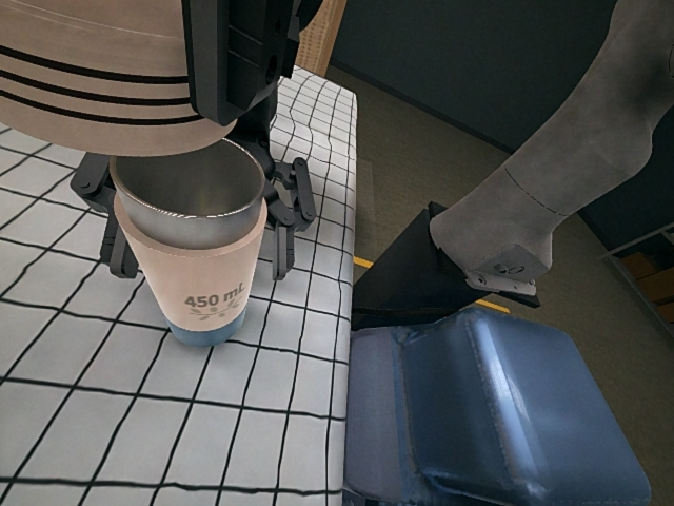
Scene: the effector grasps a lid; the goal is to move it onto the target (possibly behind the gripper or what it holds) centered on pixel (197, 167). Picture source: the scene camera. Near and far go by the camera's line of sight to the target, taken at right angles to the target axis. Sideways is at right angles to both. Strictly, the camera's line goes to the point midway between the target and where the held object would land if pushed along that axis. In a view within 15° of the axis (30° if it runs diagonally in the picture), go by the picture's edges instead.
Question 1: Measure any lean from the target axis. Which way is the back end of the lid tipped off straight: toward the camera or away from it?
The back end is tipped toward the camera.

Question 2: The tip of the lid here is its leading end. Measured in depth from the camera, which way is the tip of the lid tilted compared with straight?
Away from the camera

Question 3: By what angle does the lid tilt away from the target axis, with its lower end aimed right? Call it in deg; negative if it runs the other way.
+1

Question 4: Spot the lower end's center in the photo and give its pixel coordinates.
(126, 85)

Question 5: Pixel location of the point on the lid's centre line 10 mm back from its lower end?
(115, 47)

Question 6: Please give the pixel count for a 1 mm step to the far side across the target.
1.7

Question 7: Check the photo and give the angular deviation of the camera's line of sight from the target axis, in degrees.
51

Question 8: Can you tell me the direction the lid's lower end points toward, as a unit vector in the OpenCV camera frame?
[-0.36, 0.52, 0.78]

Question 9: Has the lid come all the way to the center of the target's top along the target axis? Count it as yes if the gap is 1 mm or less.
no

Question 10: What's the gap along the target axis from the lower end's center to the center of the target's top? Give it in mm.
25.9 mm

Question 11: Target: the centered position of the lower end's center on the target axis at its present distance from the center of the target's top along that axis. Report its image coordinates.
(191, 104)

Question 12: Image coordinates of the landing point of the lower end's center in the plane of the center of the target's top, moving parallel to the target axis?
(146, 157)
